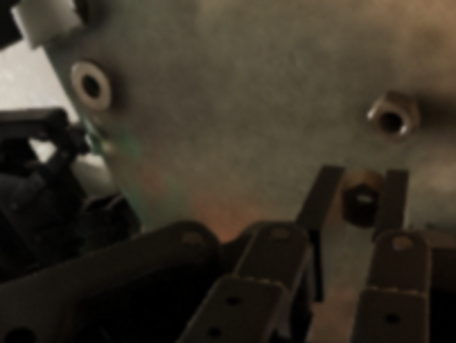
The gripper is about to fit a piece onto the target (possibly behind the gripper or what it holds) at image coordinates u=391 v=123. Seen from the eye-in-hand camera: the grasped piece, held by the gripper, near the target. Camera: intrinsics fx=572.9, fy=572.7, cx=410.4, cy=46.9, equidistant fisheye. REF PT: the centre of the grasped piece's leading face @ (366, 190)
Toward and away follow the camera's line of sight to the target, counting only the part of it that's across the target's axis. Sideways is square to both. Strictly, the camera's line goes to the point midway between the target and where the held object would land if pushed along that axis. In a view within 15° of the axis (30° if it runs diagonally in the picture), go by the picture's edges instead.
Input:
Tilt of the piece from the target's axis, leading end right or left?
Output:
Left
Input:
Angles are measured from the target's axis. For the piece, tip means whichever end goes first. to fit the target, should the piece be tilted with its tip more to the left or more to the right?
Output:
right
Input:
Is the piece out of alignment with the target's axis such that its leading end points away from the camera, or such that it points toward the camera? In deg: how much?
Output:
Away, 4°
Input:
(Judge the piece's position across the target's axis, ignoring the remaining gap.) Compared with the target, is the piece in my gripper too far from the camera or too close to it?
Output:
It's too far from the camera.
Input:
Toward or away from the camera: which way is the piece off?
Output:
Away from the camera
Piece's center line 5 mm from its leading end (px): (364, 200)
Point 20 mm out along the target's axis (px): (375, 156)
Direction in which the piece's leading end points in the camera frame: [0.06, -0.35, 0.93]
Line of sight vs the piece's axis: 36°
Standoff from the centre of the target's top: 0.0260 m
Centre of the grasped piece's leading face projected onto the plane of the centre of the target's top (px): (388, 144)
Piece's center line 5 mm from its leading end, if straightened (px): (362, 200)
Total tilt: 8°
